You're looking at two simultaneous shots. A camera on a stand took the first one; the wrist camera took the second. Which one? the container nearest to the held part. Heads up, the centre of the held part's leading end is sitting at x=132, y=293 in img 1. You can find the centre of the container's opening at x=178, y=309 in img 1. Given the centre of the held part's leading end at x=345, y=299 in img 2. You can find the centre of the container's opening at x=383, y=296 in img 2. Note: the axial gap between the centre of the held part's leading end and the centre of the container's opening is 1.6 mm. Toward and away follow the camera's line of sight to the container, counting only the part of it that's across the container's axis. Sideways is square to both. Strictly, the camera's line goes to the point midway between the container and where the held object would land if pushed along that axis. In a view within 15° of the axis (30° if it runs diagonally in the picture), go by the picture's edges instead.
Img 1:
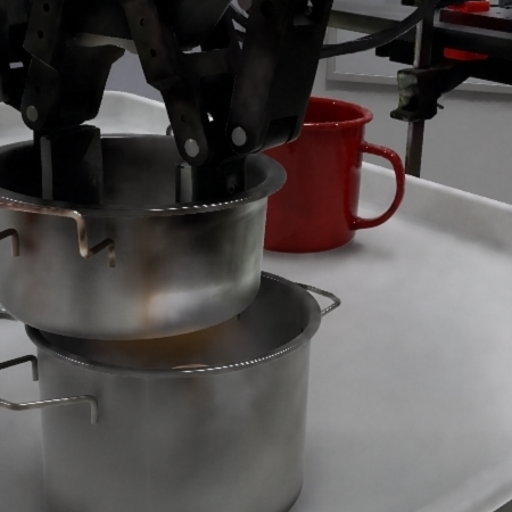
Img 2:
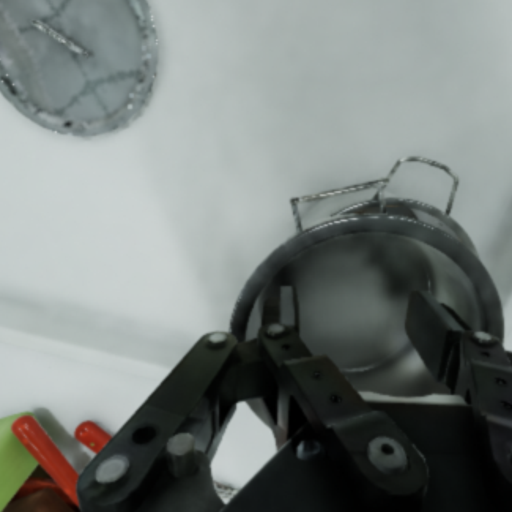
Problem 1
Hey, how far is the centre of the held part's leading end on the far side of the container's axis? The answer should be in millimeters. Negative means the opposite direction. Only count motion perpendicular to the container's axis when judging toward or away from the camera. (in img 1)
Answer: 11

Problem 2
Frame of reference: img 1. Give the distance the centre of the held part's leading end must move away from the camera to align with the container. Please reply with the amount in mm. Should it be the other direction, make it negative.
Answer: -11

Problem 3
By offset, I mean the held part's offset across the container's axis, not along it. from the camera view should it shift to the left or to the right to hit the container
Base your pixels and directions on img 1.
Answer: to the right

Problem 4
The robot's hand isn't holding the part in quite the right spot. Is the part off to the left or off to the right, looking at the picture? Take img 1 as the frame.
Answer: It's off to the left.

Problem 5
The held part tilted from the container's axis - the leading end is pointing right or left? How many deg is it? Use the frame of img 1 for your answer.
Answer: 0°
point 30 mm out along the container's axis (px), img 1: x=178, y=224
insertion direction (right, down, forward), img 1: [-0.08, 0.95, 0.31]
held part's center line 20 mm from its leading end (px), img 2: x=353, y=318
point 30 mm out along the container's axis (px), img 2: x=401, y=327
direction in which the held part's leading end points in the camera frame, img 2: [0.01, -0.30, 0.95]
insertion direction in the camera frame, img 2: [0.01, -0.31, 0.95]
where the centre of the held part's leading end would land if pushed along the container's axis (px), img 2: x=345, y=298
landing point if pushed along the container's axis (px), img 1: x=132, y=298
